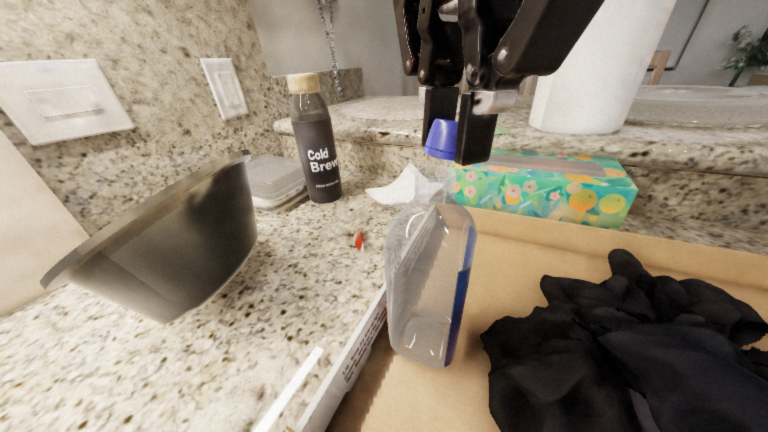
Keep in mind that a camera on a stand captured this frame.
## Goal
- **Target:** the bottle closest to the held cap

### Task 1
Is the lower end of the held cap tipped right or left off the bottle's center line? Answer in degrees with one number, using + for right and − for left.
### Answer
-10
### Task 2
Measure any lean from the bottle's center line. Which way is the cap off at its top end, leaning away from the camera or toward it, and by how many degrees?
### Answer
Away from the camera, 10°
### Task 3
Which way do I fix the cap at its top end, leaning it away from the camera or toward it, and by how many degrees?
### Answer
Toward the camera, 10°
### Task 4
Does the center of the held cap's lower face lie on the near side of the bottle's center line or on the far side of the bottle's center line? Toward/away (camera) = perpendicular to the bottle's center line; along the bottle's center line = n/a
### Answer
far side
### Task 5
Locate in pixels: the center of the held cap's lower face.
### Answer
[447, 156]
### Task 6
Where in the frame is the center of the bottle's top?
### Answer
[435, 172]
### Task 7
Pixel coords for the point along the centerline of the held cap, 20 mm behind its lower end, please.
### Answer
[455, 124]
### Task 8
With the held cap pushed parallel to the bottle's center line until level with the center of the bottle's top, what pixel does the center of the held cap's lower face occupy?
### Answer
[447, 164]
